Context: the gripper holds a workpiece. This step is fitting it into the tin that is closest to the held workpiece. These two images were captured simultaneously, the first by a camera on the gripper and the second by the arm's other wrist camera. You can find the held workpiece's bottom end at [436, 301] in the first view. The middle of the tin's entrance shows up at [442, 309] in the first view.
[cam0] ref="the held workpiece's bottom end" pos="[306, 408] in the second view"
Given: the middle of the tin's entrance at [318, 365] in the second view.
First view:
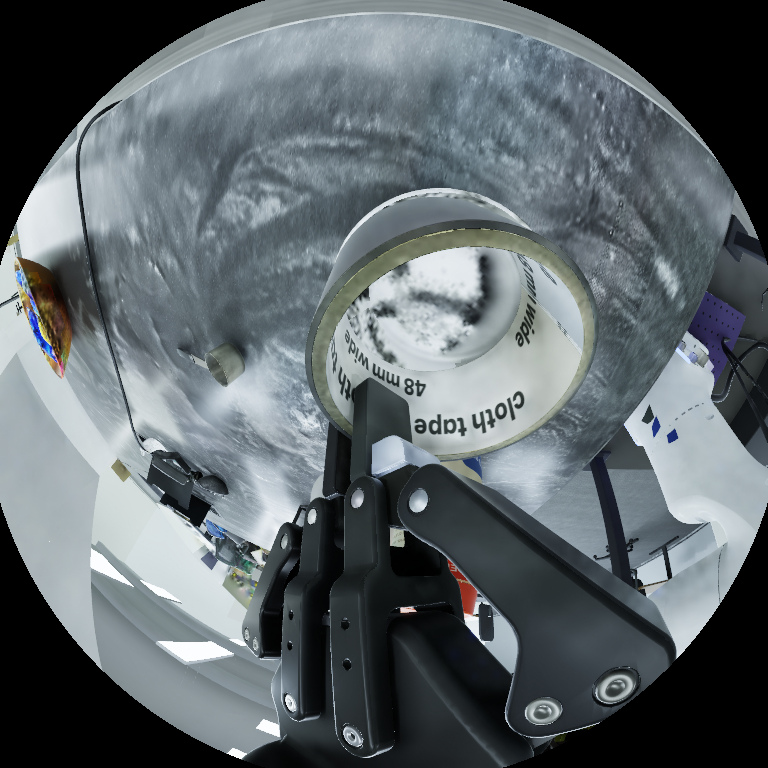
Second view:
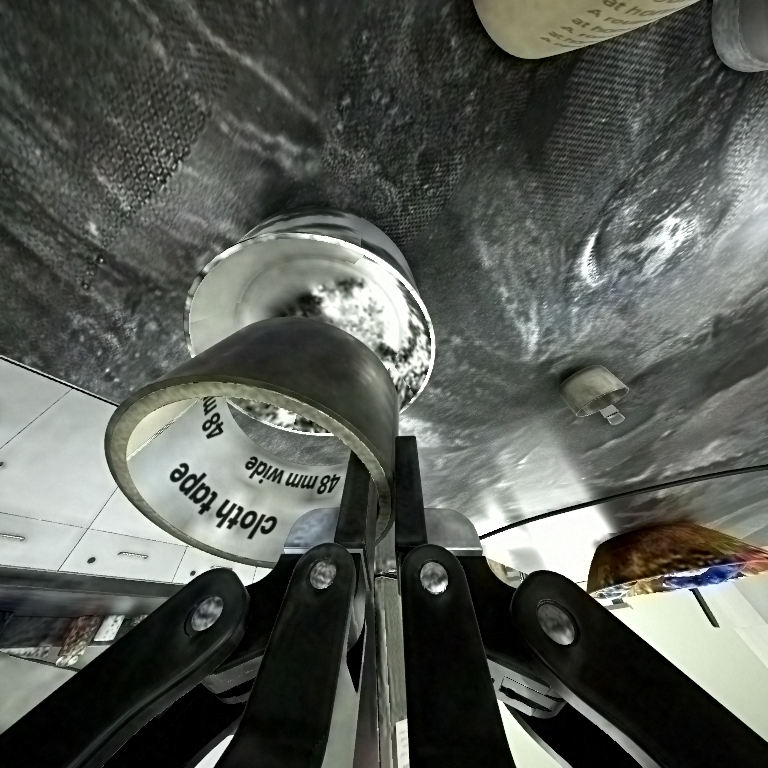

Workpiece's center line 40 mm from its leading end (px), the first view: [458, 361]
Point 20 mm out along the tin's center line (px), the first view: [441, 326]
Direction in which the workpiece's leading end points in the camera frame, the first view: [-0.01, -0.68, 0.73]
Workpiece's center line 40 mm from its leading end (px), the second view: [270, 476]
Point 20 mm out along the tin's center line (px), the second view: [313, 392]
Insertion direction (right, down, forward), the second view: [-0.07, -0.67, 0.74]
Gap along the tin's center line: 19.5 mm
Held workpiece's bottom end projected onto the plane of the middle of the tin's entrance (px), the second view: [312, 381]
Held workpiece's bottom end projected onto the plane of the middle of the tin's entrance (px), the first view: [438, 287]
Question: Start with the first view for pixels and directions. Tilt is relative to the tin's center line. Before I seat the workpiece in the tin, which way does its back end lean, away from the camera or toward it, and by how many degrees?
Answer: Away from the camera, by 5 degrees.
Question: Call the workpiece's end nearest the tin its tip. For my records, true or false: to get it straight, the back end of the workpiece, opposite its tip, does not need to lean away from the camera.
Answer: True
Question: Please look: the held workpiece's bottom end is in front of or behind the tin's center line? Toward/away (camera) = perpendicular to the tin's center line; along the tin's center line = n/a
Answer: In front
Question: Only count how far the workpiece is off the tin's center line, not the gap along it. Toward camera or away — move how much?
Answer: 11.1 mm away from the camera.
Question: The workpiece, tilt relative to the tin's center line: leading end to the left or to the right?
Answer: Left
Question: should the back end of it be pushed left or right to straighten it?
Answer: left
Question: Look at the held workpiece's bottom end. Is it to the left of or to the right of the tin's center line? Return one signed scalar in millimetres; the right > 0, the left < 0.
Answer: -3.4
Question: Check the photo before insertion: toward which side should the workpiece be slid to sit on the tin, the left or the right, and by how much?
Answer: The right, 3.4 mm
